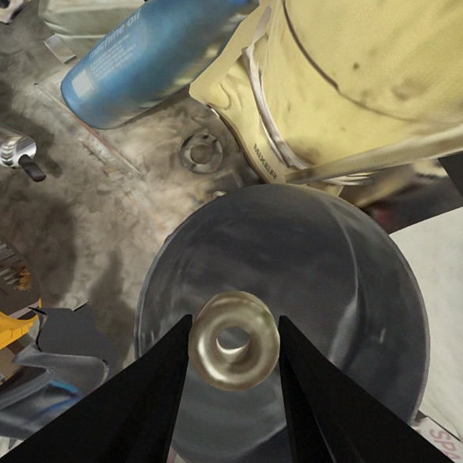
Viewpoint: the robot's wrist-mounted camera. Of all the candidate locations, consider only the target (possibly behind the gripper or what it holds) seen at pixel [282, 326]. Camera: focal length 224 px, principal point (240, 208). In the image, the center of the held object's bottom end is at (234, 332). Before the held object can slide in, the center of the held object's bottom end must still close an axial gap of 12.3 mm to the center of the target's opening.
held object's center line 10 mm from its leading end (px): (233, 345)
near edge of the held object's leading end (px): (223, 292)
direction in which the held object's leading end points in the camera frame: [-0.01, -0.01, 1.00]
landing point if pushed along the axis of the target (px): (234, 323)
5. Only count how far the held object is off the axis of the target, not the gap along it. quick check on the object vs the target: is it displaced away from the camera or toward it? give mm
toward the camera, 8.2 mm
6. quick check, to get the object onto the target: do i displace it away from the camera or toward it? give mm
away from the camera, 8.2 mm
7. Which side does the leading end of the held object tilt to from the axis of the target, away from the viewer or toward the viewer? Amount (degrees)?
9.7° toward
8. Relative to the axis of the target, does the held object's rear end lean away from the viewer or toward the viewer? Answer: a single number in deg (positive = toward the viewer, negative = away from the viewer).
-9.7
